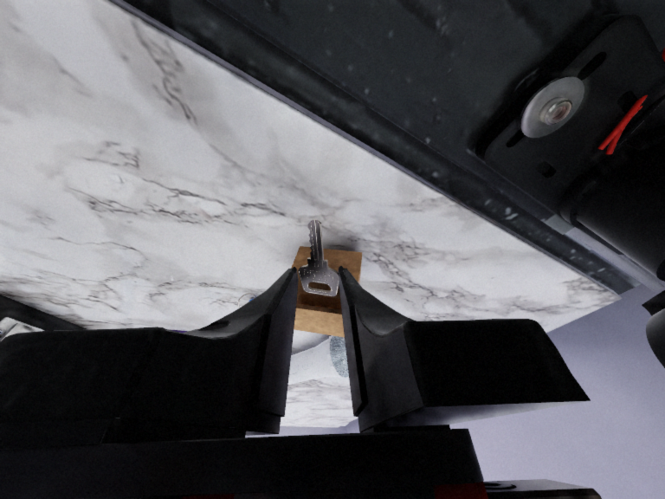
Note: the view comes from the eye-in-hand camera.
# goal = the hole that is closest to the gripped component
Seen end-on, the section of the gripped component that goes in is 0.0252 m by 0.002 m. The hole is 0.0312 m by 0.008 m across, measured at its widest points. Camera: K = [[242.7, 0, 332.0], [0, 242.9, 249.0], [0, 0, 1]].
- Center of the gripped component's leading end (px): (320, 293)
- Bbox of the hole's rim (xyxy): [296, 293, 345, 310]
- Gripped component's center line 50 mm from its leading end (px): (314, 222)
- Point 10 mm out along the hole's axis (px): (320, 292)
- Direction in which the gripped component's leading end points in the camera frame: [0.04, 0.85, 0.53]
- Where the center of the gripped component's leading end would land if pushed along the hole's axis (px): (321, 300)
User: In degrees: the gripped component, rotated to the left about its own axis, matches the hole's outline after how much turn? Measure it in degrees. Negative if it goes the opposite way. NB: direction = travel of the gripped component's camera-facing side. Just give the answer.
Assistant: -5
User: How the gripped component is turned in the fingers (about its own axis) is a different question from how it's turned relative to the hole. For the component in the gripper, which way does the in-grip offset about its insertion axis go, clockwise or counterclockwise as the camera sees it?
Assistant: clockwise
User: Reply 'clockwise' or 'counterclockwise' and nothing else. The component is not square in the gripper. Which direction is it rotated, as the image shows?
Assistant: clockwise
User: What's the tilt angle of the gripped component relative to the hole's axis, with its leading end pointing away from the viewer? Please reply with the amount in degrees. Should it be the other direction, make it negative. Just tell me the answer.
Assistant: -12
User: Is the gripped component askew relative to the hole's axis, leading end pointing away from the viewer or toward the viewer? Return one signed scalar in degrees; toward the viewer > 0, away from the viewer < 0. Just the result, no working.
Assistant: 12
